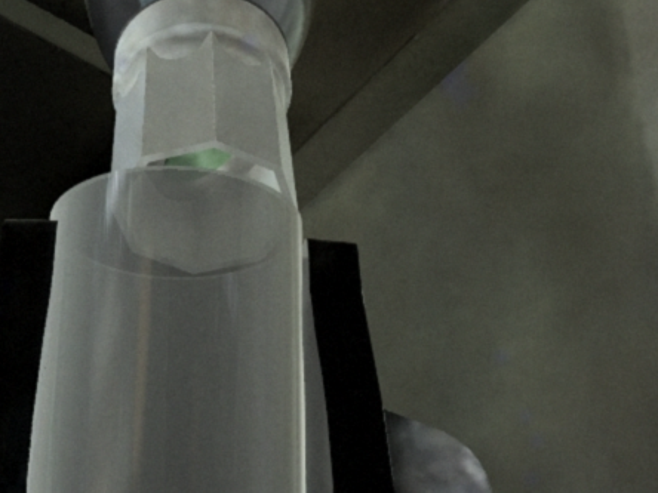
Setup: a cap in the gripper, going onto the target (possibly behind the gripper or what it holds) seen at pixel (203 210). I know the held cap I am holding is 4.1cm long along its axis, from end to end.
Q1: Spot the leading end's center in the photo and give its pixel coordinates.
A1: (176, 228)
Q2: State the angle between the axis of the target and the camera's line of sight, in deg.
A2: 46
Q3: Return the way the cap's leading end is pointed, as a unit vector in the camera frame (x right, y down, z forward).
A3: [0.02, -0.81, 0.58]
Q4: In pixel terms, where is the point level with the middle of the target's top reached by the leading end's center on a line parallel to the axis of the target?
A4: (176, 167)
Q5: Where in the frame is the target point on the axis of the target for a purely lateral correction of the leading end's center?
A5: (204, 272)
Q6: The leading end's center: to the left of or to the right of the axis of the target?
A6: Left
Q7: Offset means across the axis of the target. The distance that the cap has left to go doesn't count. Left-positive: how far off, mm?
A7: 4 mm
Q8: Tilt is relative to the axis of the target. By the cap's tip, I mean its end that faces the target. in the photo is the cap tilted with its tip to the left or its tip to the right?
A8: right
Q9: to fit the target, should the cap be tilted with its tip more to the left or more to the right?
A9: left
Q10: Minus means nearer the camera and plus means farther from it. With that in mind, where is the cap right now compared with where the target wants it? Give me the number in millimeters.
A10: -10 mm
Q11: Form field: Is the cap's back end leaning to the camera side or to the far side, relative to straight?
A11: The back end leans 17° to the far side.
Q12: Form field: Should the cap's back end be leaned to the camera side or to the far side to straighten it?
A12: The back end should be leaned 17° to the camera side.
